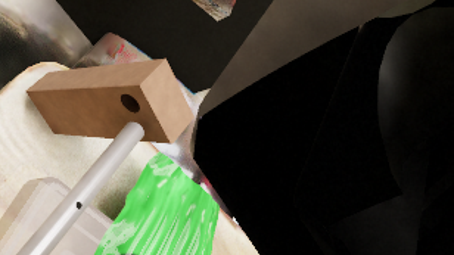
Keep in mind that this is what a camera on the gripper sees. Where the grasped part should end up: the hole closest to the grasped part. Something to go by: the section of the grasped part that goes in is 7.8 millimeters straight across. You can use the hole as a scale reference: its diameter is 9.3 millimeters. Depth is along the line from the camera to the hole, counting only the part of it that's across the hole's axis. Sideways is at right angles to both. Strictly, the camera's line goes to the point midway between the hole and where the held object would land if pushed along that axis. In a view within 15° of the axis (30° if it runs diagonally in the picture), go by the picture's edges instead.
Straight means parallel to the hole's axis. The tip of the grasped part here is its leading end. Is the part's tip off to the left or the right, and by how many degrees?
The left, 2.1°
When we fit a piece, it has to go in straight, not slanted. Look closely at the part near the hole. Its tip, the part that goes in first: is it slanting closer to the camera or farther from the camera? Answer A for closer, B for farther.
B
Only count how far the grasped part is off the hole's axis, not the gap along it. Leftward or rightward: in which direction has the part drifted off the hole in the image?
Rightward
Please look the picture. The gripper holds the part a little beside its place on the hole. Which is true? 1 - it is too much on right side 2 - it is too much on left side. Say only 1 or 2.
1
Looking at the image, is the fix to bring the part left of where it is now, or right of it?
The fix is to bring it left.
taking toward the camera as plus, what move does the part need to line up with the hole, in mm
+2.5 mm
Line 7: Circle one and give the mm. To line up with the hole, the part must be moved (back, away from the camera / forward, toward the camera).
Forward, toward the camera, 2.5 mm
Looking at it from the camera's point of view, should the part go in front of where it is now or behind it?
front
